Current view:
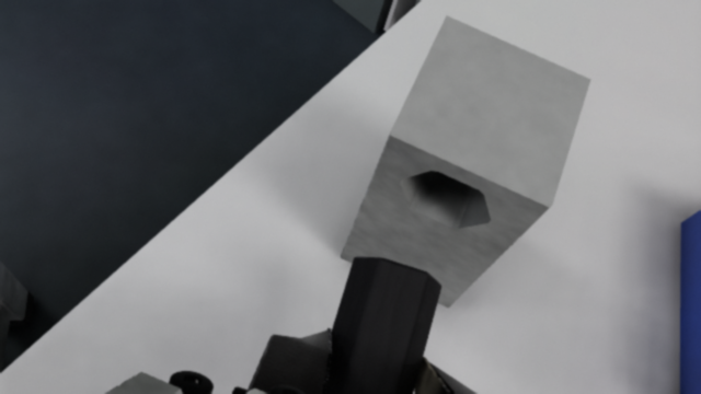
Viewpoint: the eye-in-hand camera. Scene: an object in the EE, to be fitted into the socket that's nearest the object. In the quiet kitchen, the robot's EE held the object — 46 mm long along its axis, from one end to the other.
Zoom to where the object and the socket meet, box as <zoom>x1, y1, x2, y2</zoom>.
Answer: <zoom>280, 4, 670, 394</zoom>
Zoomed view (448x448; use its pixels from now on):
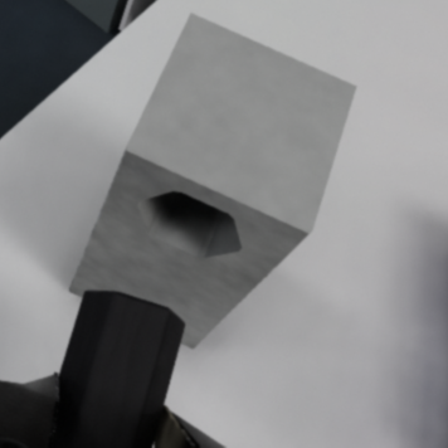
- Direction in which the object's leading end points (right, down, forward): [0.29, -0.93, 0.24]
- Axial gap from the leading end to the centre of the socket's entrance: 18.6 mm

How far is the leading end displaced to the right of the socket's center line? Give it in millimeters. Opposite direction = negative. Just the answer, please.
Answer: -4.2

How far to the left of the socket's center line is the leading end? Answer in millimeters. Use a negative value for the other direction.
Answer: 4.2

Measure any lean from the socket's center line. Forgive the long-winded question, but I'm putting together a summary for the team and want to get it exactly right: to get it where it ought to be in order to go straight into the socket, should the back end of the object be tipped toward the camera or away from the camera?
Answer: Toward

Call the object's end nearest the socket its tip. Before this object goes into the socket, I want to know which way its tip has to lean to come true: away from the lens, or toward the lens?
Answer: Away from the lens
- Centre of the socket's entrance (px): (189, 226)

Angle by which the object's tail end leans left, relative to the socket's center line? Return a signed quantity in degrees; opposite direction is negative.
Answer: -6

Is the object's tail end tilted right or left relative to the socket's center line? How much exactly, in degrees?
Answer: Right, 6 degrees

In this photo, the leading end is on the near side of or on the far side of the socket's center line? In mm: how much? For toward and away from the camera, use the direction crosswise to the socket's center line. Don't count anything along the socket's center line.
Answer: Far side, 6.6 mm

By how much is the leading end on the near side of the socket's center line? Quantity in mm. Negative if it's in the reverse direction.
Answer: -6.6
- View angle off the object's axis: 81 degrees
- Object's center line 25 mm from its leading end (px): (101, 422)
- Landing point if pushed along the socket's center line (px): (165, 233)
